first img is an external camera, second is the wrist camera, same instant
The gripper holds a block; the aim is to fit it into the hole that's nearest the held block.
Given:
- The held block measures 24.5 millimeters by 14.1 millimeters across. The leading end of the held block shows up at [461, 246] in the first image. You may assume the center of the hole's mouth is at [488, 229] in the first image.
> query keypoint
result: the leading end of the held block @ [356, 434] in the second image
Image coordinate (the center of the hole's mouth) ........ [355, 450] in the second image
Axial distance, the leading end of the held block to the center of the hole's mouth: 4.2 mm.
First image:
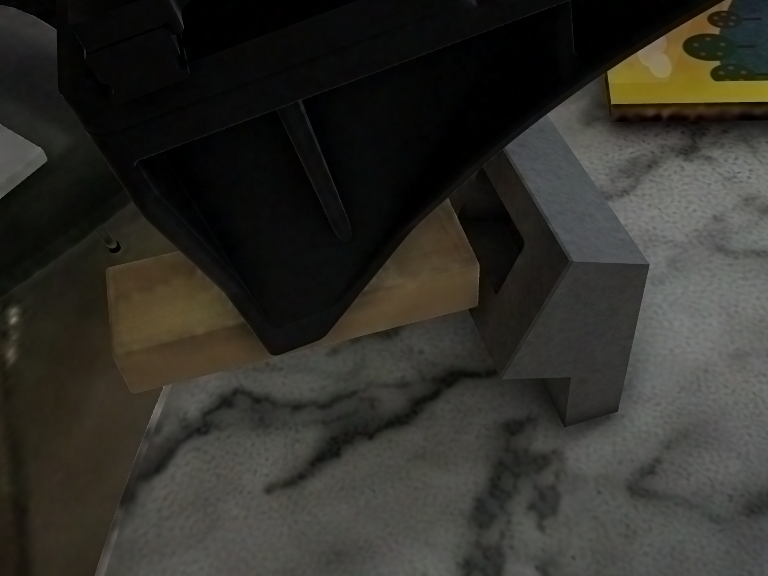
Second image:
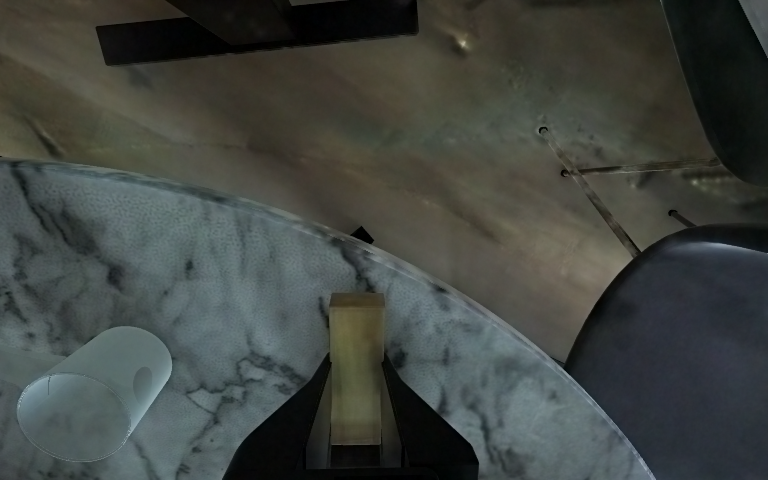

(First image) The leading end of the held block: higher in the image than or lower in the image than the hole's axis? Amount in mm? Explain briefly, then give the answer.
Leading end at [461, 246], hole at [488, 229]
Gap along the axis ≈ 4.2 mm
Pushed straight in, it lands at [477, 247]
Its miss has a component of 18.5 px toward the bottom of the picture
Scale that way ≈ 4.55 px/mm
Offset = 18.5 / 4.55 = 4.1 mm
Answer: Lower, 4.1 mm

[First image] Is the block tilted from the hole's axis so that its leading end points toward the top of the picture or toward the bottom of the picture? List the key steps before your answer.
Leading end at [461, 246]
50 mm back along its center line: [238, 301]
If it were straight, that would be at [238, 237]
The difference has a component of 67.1 px toward the bottom of the picture
At about 4.87 px/mm, that's 67.1 / 4.87 = 13.8 mm
Its rear end leans asin(13.8 / 50) = 16° that way, so its leading end points toward the top of the picture
Answer: Up

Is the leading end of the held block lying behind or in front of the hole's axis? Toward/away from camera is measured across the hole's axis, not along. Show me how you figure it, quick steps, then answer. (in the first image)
The first image: leading end at [461, 246], hole at [488, 229]
The second image: leading end at [356, 434], hole at [355, 450]
Let g be the gap along the axis, d the offset away from the first image's camera, and s the offset downward in the first image
s ≈ 4.1 mm
In the first image it looks 5.8 mm out along the axis: 0.86 g + 0.51 d - 0.01 s = 5.8
In the second image it looks 0.7 mm across the axis (right is positive): 0.77 d - 0.64 s = 0.7
Solving: g = 4.2 mm, d = 4.3 mm
Answer: Behind

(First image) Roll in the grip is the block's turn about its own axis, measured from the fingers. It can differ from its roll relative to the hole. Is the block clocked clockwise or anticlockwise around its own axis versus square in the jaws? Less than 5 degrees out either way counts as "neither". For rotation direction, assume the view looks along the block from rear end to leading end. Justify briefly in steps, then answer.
Across its leading end, its midline runs from [444, 209] to [479, 286]
Square in the fingers, that would run from [444, 209] to [480, 286]
So it's rolled about 1° clockwise
Answer: neither

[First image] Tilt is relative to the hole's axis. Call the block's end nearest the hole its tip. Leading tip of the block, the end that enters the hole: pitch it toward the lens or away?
Away

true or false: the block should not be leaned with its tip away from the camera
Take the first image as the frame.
false

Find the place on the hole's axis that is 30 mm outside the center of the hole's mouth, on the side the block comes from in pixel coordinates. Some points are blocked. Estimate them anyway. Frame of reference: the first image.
[361, 222]

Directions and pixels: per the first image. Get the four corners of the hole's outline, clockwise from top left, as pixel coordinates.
[481, 164], [525, 243], [496, 296], [456, 217]

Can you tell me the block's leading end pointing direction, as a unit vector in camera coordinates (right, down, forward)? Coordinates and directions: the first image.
[0.96, -0.24, 0.13]

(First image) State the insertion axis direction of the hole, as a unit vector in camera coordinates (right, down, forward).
[0.92, 0.02, 0.40]

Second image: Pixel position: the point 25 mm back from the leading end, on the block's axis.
[356, 393]

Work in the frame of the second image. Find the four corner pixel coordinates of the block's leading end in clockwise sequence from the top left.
[333, 424], [380, 423], [380, 445], [330, 445]

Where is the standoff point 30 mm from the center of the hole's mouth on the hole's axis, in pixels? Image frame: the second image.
[354, 421]

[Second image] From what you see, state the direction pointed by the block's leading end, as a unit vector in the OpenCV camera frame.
[-0.03, 0.95, 0.30]

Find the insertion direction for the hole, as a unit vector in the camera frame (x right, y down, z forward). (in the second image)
[-0.04, 0.77, 0.63]

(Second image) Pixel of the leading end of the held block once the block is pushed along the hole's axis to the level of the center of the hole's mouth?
[356, 438]

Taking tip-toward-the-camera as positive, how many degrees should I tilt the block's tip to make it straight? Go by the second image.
-22 degrees

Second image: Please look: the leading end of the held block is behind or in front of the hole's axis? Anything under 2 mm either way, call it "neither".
Behind

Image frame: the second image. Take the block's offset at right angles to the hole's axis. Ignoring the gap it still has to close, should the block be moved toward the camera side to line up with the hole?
Yes
